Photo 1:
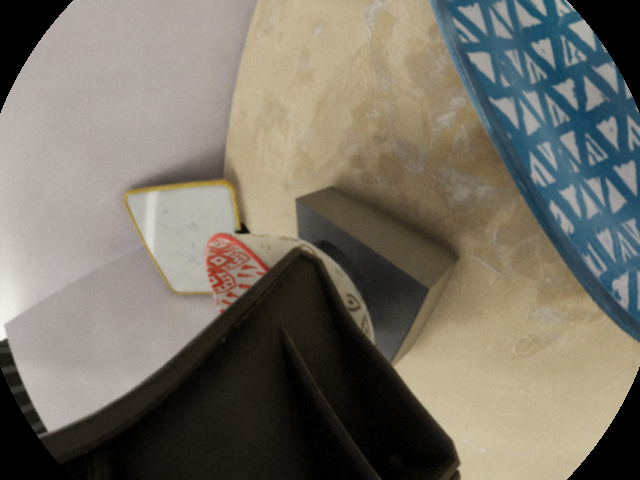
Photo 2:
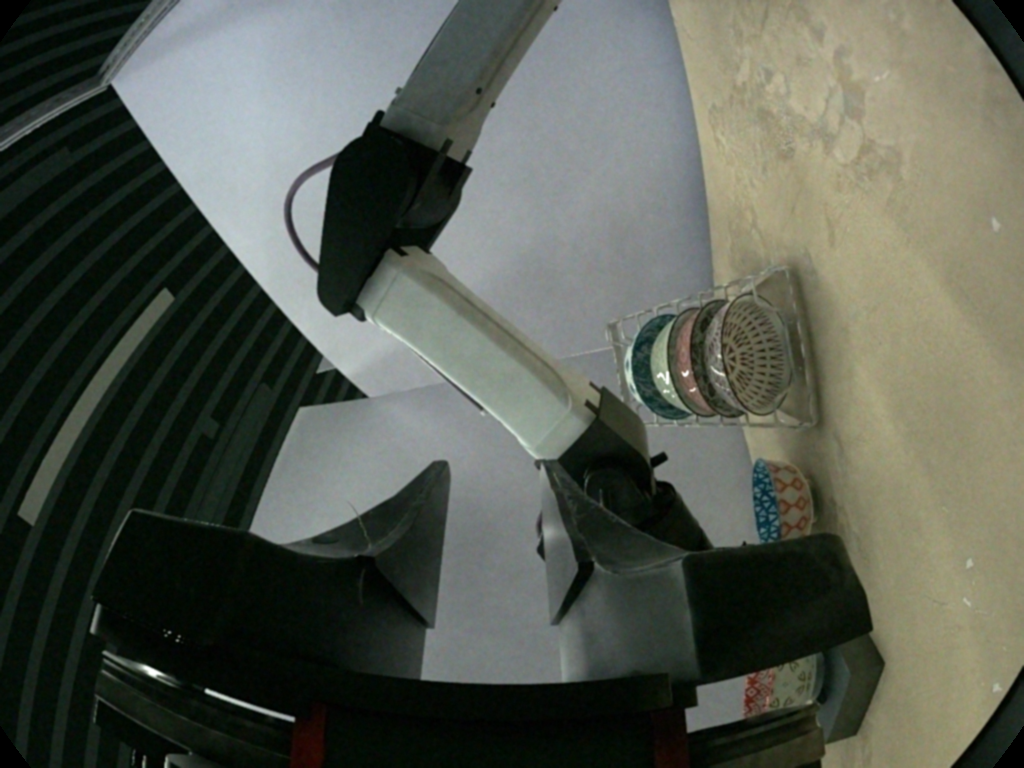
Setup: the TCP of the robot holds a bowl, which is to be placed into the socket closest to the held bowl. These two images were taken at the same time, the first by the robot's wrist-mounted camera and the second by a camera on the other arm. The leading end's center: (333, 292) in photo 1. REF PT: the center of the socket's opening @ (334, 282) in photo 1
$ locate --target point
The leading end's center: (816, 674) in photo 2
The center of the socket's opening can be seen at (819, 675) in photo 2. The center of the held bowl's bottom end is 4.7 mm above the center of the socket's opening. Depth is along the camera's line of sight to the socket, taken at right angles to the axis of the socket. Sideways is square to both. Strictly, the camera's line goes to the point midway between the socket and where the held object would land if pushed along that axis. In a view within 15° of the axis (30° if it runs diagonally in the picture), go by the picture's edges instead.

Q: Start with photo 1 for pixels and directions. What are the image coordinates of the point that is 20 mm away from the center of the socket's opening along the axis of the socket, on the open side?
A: (310, 297)
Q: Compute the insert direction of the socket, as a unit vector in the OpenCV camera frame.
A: [0.79, -0.38, 0.48]
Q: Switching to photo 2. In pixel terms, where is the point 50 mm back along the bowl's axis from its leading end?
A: (766, 676)
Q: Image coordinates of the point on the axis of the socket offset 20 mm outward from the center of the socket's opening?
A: (799, 680)
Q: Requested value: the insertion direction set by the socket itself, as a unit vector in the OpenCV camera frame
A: [0.94, -0.18, -0.30]
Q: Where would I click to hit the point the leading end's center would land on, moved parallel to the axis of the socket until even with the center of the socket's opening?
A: (820, 673)
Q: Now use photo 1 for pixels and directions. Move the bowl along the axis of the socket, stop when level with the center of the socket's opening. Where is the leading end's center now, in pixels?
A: (339, 289)
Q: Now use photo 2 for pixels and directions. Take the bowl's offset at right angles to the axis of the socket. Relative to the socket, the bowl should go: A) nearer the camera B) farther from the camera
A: B
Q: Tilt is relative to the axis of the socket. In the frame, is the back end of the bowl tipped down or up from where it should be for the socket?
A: up
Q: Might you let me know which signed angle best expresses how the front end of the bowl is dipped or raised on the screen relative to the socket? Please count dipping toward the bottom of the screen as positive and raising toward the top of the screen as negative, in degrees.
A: +11°
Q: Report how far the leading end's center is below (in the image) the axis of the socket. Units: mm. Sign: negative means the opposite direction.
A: -0.9
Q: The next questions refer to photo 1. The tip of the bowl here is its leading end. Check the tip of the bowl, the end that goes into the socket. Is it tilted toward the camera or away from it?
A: Away from it
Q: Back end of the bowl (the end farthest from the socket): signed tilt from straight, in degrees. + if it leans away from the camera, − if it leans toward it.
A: -11°
